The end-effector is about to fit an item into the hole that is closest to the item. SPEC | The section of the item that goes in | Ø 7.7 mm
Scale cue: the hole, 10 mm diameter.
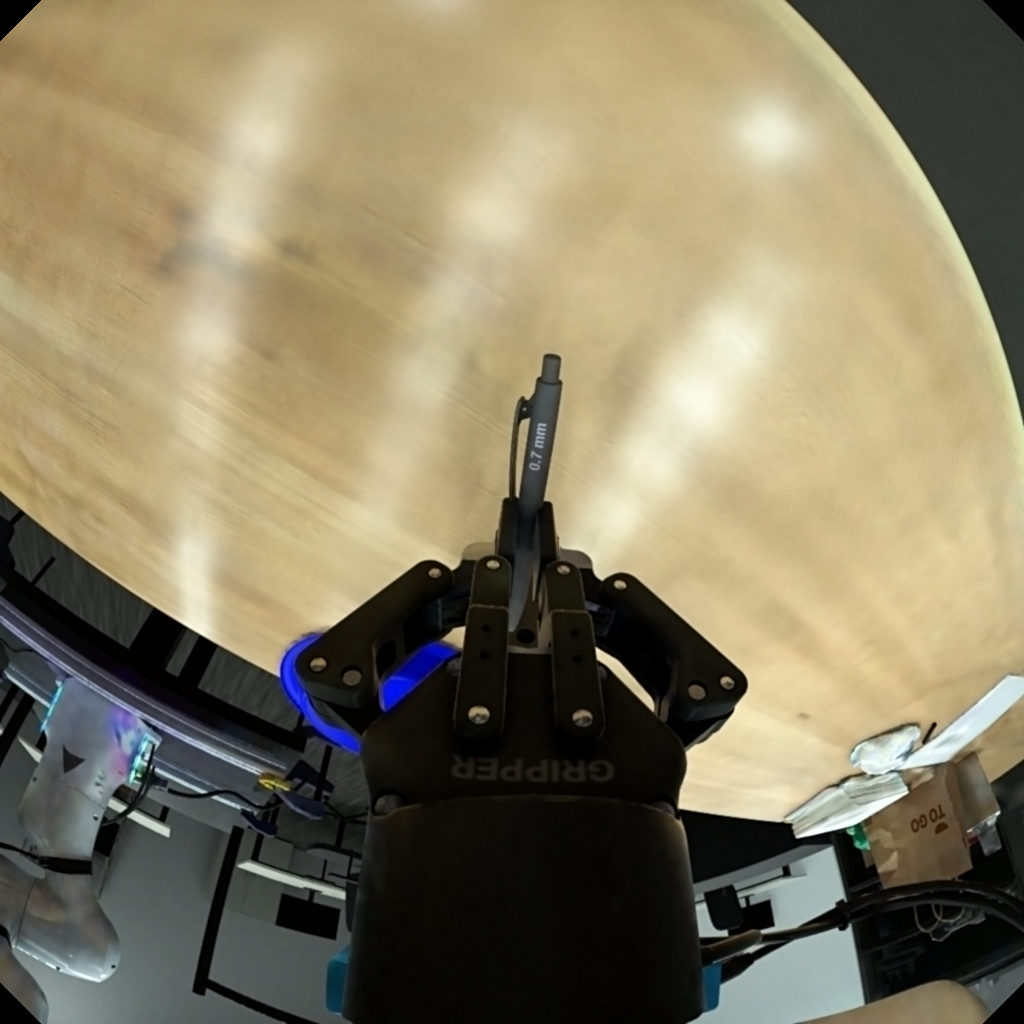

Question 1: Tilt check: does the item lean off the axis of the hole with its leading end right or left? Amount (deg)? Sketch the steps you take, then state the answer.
Leading end at [510, 628]
50 mm back along its center line: [521, 553]
If it were straight, that would be at [521, 554]
The difference has a component of 0.3 px right
At about 2.33 px/mm, that's 0.3 / 2.33 = 0.1 mm
Its back end leans asin(0.1 / 50) = 0° that way
Answer: 0°
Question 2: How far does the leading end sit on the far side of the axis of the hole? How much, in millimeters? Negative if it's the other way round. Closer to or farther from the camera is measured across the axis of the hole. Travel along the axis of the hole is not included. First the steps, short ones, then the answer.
Leading end at [510, 628], hole at [525, 636]
Gap along the axis ≈ 7.8 mm
Pushed straight in, it lands at [509, 638]
Its miss has a component of 4.8 px toward the camera
Scale that way ≈ 1.5 px/mm
Offset = 4.8 / 1.5 = 3.2 mm
Answer: -3.2
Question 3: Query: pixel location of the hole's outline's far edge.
[526, 628]
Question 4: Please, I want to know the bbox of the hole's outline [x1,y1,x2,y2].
[516, 628, 535, 643]
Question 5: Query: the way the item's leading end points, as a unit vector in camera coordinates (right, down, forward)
[-0.09, 0.81, 0.58]
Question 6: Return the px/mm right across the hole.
1.9
